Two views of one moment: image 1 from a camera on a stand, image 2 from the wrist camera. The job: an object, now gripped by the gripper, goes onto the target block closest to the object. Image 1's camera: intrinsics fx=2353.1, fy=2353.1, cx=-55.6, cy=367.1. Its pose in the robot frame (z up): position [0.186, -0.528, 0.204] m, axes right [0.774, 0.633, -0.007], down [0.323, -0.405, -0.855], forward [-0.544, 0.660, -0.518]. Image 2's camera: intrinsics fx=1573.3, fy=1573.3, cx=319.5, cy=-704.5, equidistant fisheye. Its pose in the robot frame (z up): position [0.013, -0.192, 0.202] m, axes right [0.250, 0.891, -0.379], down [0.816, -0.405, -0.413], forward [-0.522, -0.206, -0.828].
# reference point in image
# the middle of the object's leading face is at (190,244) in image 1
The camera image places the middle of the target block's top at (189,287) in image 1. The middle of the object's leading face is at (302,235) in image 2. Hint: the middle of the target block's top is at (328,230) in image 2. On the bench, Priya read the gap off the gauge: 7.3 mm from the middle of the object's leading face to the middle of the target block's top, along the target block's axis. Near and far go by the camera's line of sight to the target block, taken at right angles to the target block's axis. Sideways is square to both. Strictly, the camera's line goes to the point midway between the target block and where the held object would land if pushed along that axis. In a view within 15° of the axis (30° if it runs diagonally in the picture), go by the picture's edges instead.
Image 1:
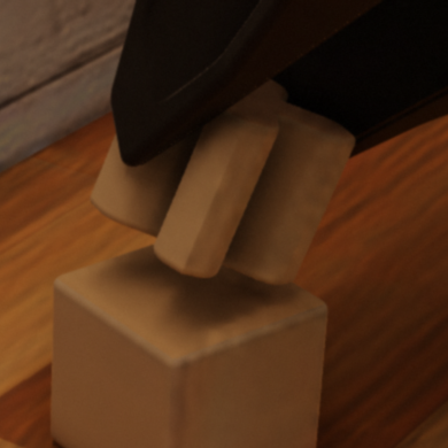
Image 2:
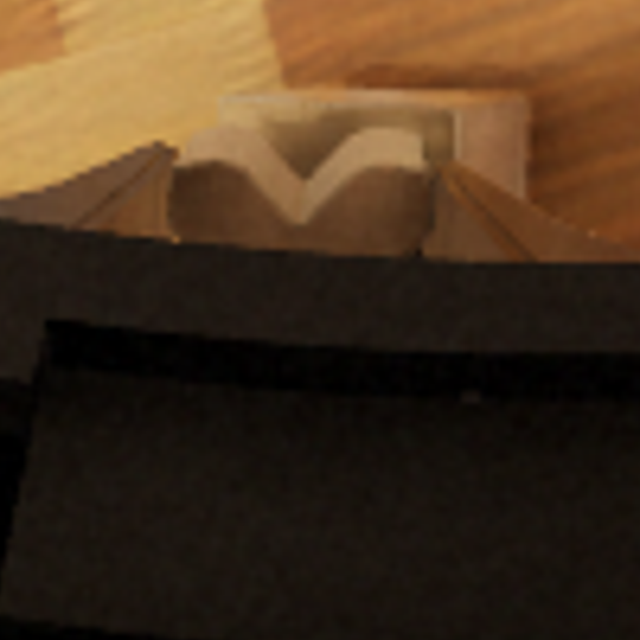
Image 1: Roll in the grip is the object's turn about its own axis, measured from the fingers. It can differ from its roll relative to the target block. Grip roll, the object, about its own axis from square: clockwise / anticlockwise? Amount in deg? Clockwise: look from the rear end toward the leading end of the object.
3° anticlockwise
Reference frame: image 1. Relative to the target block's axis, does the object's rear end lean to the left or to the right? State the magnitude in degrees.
19° right
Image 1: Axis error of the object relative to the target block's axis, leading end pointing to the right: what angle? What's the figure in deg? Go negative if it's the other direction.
-19
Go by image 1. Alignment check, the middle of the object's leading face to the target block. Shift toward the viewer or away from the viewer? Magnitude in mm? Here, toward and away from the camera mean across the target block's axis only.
0 mm
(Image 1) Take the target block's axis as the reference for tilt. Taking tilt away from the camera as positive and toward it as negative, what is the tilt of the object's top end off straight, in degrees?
+11°
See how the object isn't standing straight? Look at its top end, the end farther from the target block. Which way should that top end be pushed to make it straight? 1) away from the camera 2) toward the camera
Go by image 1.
2
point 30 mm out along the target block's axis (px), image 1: (199,106)
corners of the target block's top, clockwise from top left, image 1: (50,273), (204,222), (332,301), (173,359)
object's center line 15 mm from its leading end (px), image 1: (228,153)
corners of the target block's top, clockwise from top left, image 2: (213,94), (459,106), (452,367), (204,340)
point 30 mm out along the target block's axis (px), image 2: (210,264)
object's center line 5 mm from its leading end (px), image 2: (300,244)
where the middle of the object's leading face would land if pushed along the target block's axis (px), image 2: (327,227)
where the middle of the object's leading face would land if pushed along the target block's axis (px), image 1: (188,287)
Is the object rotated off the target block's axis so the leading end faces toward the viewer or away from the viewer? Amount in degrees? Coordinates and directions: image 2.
19° away
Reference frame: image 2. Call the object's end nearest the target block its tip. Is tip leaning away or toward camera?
away
